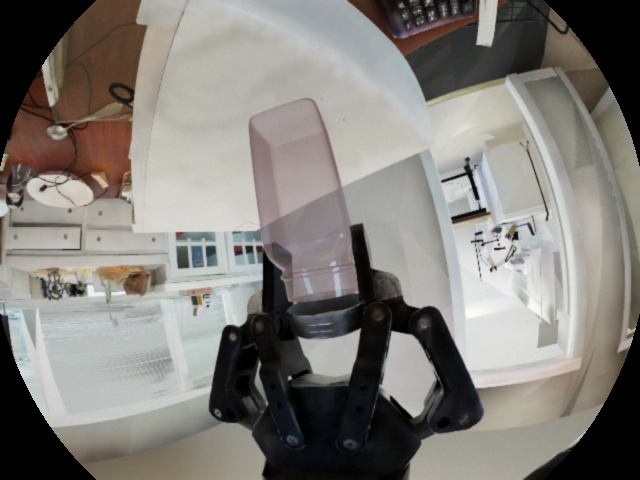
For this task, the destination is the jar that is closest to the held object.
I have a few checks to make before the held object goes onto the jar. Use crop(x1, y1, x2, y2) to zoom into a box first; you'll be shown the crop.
crop(250, 220, 400, 370)
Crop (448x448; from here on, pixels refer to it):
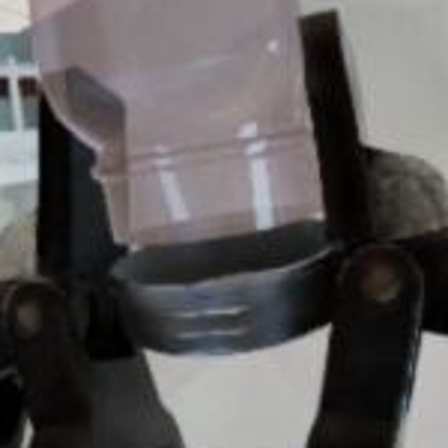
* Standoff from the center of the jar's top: 4.6 mm
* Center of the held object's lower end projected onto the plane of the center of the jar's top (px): (222,223)

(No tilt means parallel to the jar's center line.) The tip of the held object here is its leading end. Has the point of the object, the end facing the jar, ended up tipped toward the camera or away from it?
Toward the camera
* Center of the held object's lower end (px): (226,248)
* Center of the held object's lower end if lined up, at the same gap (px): (225,250)
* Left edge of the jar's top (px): (114,240)

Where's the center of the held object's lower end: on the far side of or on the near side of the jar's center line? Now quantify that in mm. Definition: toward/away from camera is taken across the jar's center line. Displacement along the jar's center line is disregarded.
Hard to tell from this view: somewhere between 15.0 mm to the near side and 5.0 mm to the far side. I'd look again from closer, or from another side.
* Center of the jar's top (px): (221,224)
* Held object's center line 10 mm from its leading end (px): (235,301)
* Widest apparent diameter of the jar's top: 215 px
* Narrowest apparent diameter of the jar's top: 24 px
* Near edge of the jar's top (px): (223,238)
